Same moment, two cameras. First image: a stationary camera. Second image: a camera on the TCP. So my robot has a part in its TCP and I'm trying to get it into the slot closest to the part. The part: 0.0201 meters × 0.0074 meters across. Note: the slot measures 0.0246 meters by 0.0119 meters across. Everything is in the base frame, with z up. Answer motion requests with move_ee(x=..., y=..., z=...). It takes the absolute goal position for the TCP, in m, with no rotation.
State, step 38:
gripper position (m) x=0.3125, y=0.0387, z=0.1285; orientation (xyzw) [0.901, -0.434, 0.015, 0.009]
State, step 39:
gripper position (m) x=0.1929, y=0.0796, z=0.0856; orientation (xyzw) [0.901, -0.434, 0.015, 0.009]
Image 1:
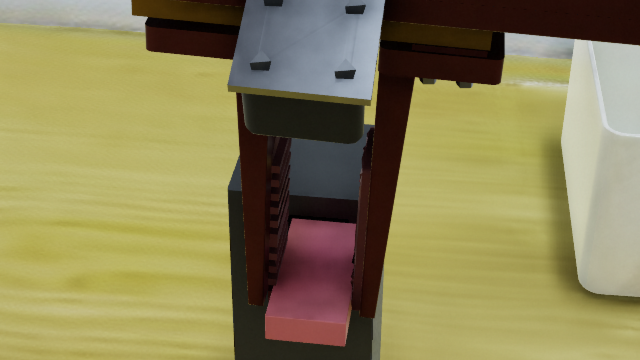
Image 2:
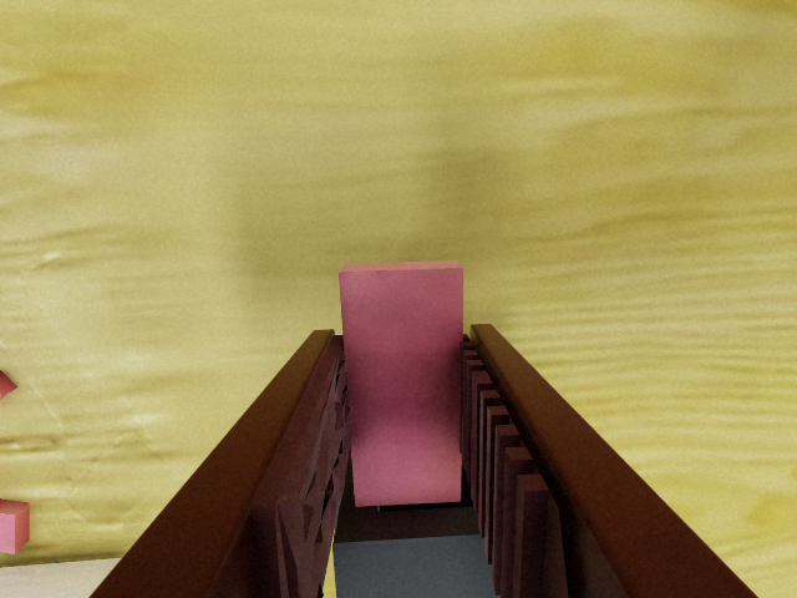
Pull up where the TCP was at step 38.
x=0.3125, y=0.0387, z=0.1285
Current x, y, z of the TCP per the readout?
x=0.1929, y=0.0796, z=0.0856
